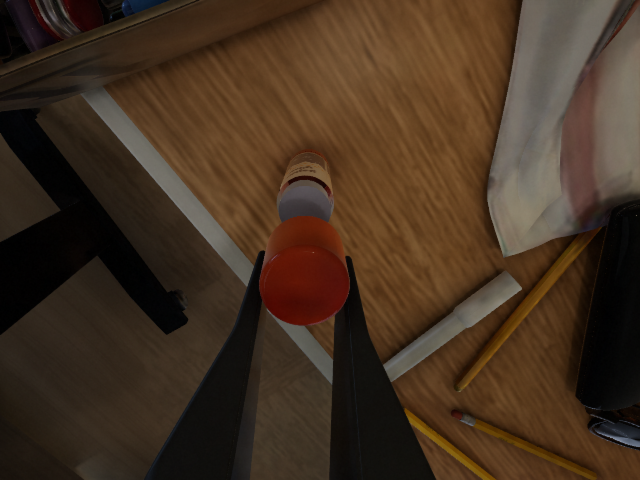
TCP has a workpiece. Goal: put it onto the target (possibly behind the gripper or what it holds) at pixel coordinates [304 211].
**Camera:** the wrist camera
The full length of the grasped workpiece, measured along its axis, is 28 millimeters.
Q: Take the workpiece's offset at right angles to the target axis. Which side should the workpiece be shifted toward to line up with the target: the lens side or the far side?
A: the lens side
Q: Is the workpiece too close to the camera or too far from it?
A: Too far
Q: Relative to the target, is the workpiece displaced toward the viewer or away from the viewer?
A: Away from the viewer
